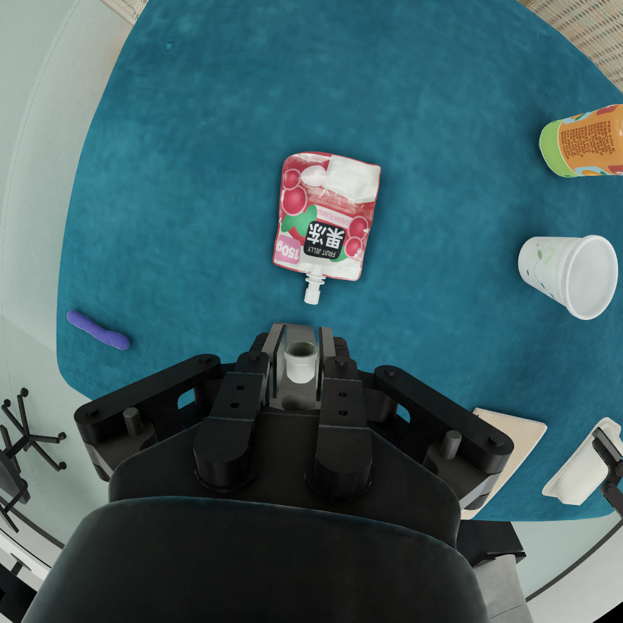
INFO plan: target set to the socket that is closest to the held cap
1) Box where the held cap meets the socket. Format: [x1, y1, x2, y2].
[230, 310, 390, 470]
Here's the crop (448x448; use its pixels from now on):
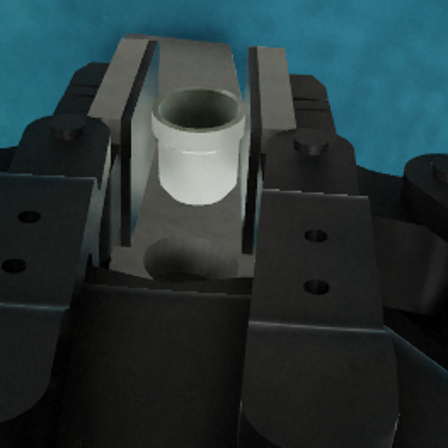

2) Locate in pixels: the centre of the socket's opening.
[191, 263]

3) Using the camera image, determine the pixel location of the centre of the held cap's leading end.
[198, 186]

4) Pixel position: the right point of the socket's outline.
[240, 271]

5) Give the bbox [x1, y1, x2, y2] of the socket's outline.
[143, 236, 239, 294]

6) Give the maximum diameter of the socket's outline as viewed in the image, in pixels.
97 px

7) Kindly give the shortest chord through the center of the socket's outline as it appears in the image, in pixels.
56 px

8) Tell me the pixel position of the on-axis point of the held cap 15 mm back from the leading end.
[199, 116]

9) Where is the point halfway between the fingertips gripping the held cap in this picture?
[199, 107]

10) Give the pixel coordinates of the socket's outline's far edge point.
[195, 237]

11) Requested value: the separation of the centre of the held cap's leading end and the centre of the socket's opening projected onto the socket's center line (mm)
25.8 mm

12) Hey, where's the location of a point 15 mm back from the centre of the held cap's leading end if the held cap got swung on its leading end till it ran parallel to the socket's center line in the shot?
[208, 114]

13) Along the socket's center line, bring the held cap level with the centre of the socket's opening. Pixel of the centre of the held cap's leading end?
[181, 294]

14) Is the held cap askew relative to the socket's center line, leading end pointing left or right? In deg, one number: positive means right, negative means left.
6

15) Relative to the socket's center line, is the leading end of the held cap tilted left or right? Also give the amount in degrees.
Right, 6 degrees

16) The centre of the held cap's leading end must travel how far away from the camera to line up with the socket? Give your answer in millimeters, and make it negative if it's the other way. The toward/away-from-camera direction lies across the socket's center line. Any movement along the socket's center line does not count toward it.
11.4

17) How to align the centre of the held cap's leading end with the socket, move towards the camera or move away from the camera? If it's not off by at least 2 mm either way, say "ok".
Away

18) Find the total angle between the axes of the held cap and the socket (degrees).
8 degrees
